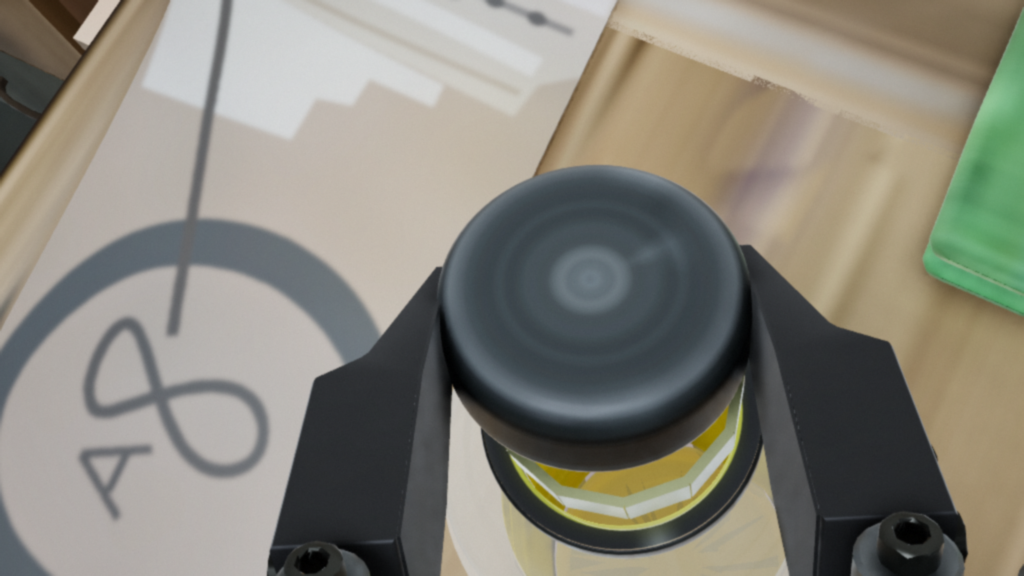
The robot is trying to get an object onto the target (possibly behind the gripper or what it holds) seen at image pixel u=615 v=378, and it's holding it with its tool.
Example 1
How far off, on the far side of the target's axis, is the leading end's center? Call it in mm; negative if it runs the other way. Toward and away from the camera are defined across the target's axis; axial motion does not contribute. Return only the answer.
5.5

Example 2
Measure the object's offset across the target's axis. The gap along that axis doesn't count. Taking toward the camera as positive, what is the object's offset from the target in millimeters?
-5.5 mm

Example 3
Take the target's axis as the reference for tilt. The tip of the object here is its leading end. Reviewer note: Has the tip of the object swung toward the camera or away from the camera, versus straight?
The tip has swung 11° toward the camera.

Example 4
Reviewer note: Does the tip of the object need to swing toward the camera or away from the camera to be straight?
The tip needs to swing 11° away from the camera.

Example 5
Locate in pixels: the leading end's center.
(595, 331)

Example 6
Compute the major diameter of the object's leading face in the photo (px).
306

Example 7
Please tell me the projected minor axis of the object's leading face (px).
265

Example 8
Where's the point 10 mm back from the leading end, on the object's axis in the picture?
(591, 293)

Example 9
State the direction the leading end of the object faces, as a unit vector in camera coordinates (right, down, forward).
[0.11, 0.52, 0.85]

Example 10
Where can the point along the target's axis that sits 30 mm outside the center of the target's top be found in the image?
(594, 308)

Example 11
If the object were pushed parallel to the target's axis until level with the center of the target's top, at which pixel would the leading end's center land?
(599, 343)

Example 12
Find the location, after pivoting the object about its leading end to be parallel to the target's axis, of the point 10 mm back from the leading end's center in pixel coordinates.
(587, 308)
